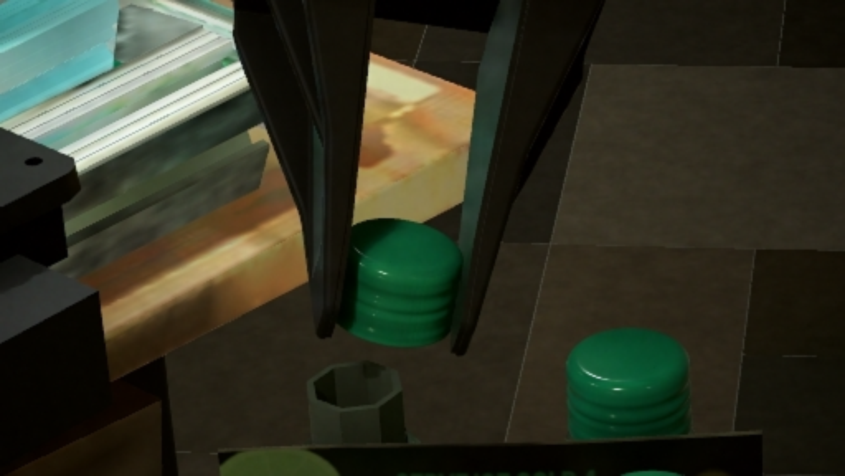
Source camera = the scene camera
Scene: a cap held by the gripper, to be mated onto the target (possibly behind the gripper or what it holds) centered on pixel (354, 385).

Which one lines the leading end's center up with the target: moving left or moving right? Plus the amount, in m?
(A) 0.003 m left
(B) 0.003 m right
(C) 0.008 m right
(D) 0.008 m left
D
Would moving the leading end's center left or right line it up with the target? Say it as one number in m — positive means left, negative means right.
0.008
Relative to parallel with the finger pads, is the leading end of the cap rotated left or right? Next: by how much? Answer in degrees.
0.1° left
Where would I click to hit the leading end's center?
(389, 315)
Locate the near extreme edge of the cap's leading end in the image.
(392, 347)
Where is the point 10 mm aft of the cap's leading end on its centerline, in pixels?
(398, 272)
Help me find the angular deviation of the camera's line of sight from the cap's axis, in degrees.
61.8
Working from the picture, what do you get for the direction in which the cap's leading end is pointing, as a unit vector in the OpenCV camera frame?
[-0.17, 0.88, 0.45]
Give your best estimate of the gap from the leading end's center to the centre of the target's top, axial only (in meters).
0.016
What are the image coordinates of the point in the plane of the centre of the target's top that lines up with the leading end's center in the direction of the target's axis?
(394, 383)
